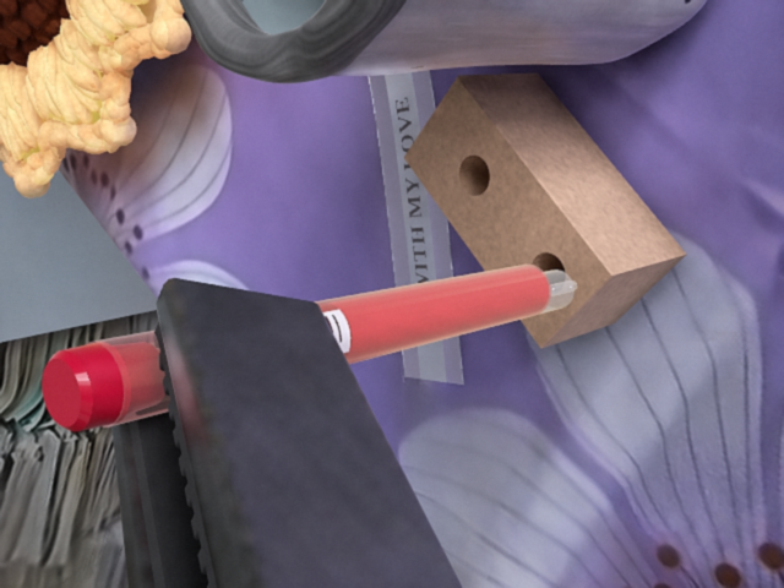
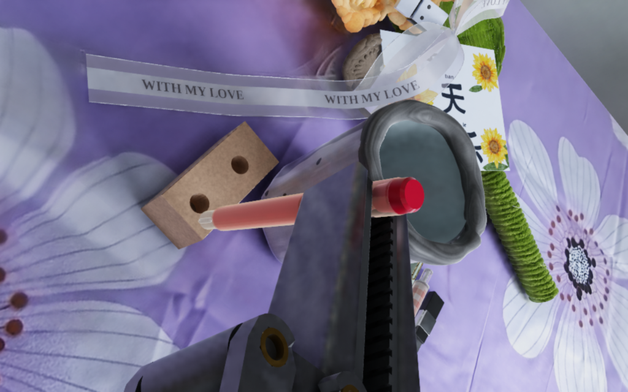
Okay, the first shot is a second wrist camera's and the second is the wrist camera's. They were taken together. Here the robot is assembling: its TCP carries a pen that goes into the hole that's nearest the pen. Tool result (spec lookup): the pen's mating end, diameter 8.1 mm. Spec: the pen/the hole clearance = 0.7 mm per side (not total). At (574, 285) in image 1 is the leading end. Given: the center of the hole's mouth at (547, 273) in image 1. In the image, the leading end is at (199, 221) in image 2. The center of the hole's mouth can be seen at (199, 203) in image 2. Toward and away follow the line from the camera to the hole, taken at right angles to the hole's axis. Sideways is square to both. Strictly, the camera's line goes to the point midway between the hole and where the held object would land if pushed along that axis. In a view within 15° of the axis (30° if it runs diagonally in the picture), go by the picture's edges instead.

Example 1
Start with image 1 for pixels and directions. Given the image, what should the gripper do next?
Tilt the pen's tail end 8° to the far side, pivoting on its leading end. Move the pen 3.9 mm toward the top of the picture and 8.1 mm to the far side. Then push it straight in.

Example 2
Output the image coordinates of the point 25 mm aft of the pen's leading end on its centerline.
(511, 299)

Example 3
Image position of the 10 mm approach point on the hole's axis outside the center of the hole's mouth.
(519, 281)

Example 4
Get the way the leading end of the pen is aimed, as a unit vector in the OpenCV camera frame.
[0.63, -0.12, 0.77]

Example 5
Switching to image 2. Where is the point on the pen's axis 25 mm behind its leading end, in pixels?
(227, 217)

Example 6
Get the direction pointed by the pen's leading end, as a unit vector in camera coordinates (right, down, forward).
[-0.63, 0.10, 0.77]

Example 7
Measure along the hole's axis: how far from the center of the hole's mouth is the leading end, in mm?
2.5 mm

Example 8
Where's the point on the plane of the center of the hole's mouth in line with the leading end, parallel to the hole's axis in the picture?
(197, 222)

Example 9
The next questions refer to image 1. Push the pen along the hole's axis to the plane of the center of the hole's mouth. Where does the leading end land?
(581, 283)
